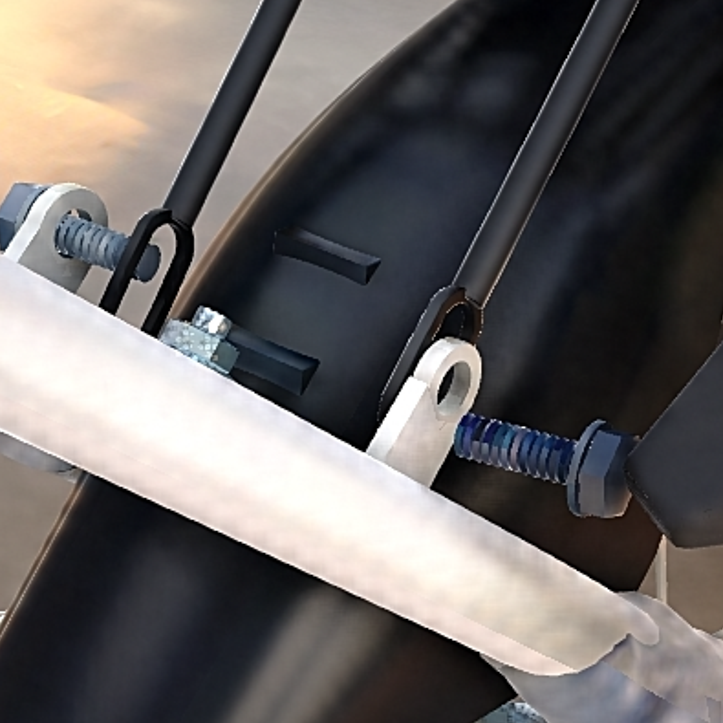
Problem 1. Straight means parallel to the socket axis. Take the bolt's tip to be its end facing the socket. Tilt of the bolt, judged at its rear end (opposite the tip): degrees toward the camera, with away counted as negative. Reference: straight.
-4°
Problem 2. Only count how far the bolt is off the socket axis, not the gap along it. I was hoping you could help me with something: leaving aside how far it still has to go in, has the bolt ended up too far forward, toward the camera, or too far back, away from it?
forward
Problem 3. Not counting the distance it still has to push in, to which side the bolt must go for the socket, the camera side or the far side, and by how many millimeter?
To the far side, 4.0 mm.
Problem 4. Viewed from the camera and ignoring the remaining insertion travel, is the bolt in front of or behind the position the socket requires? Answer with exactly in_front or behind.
in_front
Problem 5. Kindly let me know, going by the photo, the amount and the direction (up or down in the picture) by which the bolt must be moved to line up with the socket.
Up, 5.0 mm
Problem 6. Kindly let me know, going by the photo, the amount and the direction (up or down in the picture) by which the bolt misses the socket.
Down, 5.0 mm
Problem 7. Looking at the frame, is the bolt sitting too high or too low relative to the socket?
Too low
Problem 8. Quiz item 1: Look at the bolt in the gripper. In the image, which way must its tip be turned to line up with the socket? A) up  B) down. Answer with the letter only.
A
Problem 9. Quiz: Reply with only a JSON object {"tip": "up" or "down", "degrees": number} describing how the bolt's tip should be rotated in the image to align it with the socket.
{"tip": "up", "degrees": 6}
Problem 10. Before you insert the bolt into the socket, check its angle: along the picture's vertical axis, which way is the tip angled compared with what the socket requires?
Down
